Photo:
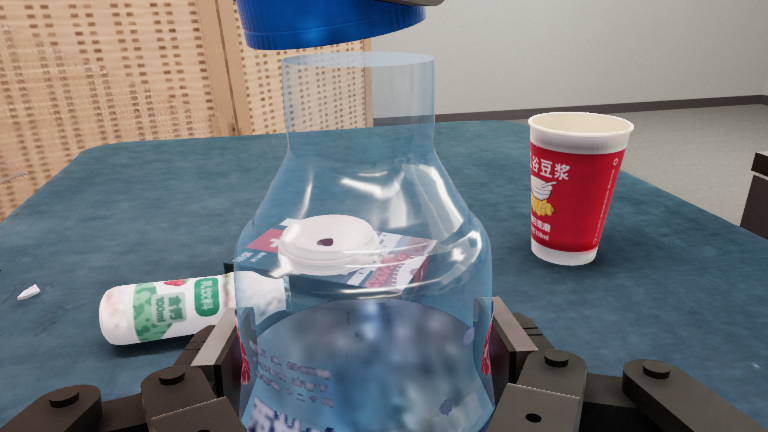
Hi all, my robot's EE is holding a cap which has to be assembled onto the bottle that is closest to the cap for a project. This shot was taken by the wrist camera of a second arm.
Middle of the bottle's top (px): (358, 57)
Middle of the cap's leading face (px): (336, 29)
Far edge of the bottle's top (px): (356, 50)
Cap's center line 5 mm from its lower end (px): (332, 6)
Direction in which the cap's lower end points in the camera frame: [0.14, 0.87, 0.46]
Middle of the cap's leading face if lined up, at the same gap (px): (357, 30)
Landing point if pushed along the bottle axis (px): (338, 55)
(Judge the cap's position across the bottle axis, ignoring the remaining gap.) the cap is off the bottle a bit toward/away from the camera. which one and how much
away, 5.7 mm
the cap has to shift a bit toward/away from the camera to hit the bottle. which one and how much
toward, 5.7 mm
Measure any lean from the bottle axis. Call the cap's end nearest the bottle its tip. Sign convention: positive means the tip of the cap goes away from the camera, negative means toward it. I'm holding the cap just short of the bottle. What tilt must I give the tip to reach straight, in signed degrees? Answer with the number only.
-4.7
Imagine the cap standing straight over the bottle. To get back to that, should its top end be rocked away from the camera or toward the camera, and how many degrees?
Away from the camera, 4.7 degrees.
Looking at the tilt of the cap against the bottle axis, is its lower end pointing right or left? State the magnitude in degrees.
Right, 7.4°
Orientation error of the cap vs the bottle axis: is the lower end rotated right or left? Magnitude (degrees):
Right, 7.4°
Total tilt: 8.8°
